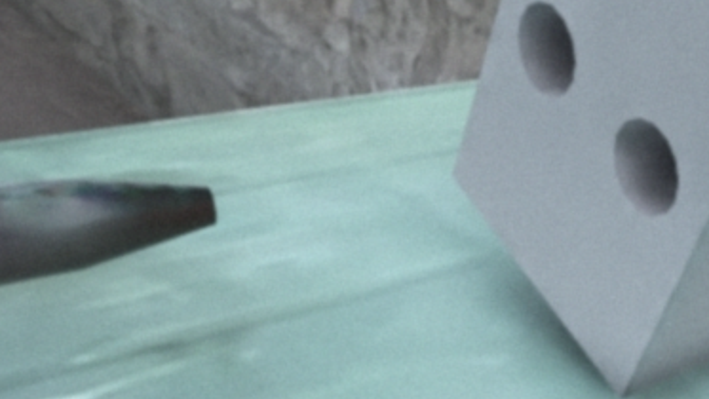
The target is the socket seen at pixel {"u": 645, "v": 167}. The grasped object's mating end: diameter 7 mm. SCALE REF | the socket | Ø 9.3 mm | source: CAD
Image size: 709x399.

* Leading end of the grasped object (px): (210, 205)
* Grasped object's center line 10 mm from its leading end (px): (35, 228)
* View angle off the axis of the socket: 54 degrees
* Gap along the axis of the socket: 0.0322 m
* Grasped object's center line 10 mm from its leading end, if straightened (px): (41, 239)
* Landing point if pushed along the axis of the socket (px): (588, 129)
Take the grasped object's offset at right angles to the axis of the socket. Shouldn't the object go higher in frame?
No
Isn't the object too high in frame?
Yes
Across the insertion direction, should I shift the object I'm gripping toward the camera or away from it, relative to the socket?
I should shift it toward the camera.
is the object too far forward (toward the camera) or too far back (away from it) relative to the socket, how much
too far back, 7.2 mm
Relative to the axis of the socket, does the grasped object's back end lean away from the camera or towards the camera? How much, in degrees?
Away, 5 degrees
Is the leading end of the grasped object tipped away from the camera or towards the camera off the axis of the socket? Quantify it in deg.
Towards, 5 degrees
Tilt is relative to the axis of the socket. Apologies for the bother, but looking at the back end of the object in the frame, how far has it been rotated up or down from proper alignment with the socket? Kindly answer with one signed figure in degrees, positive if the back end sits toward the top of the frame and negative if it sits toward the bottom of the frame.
+5°
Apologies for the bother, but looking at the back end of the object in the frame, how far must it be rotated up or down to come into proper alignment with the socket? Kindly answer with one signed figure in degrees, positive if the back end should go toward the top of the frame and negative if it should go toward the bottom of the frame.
-5°
